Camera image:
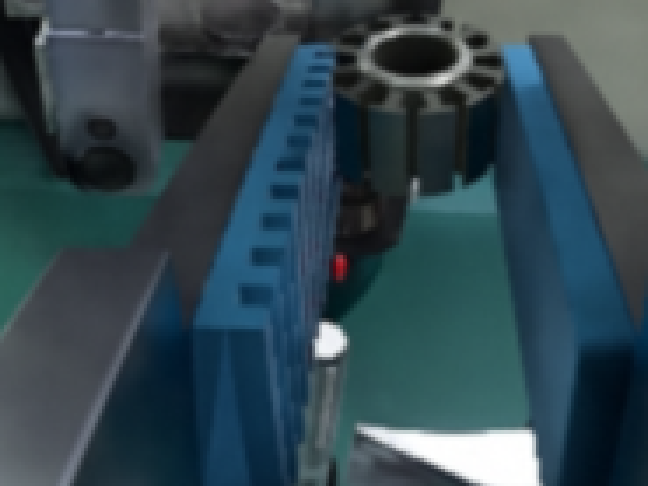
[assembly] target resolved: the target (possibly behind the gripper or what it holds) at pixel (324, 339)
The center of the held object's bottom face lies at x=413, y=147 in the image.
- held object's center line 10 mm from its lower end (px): x=414, y=64
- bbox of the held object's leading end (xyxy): [328, 98, 500, 204]

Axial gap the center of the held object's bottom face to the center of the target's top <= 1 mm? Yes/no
no
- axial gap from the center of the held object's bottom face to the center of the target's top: 41 mm
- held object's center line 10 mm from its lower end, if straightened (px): x=430, y=70
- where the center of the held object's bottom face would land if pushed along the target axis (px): x=368, y=364
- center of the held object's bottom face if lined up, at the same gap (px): x=354, y=118

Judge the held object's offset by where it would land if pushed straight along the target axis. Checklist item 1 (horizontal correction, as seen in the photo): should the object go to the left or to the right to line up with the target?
Left

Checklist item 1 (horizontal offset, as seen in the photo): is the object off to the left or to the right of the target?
Right

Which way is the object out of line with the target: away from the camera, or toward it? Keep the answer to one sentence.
It is out of line toward the camera.

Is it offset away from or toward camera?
Toward

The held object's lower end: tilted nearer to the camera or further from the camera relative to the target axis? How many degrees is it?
4° nearer
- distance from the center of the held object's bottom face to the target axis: 7 mm
